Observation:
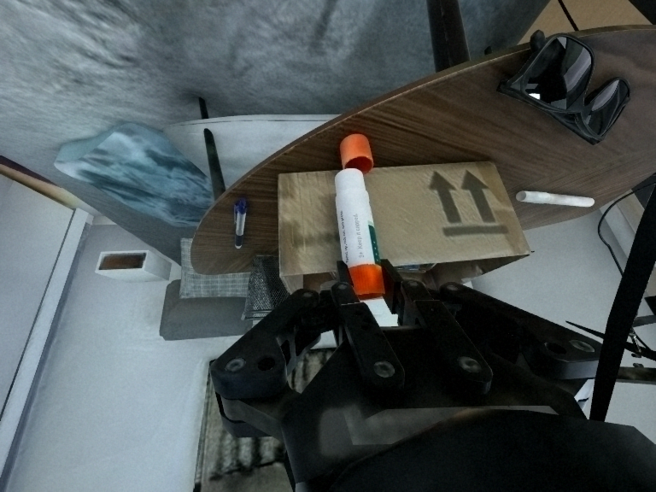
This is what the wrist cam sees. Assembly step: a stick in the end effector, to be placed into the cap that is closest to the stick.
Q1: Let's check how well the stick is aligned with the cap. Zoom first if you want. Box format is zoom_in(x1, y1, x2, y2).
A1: zoom_in(260, 130, 400, 270)
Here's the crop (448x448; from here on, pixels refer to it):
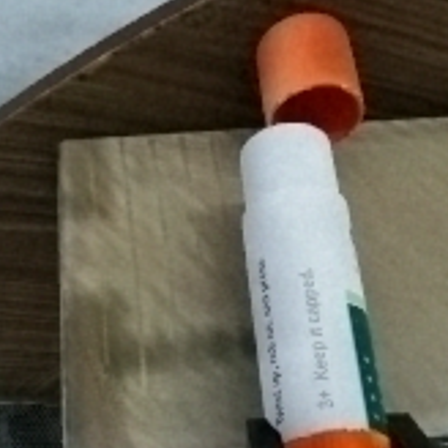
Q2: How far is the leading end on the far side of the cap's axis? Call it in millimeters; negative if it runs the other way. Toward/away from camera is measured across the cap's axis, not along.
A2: -3.7
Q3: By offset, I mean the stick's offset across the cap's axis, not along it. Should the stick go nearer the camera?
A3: No
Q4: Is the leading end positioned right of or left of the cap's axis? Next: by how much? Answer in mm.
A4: 9.3 mm left
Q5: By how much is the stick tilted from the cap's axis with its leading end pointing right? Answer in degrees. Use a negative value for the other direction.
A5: 1
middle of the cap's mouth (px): [315, 119]
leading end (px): [285, 153]
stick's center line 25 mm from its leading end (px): [297, 235]
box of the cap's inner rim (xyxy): [271, 87, 360, 148]
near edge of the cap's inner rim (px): [310, 88]
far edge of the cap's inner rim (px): [319, 147]
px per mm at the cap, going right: 3.8
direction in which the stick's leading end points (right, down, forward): [-0.09, -0.92, 0.38]
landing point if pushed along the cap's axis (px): [279, 118]
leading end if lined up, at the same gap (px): [322, 154]
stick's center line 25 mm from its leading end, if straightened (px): [299, 236]
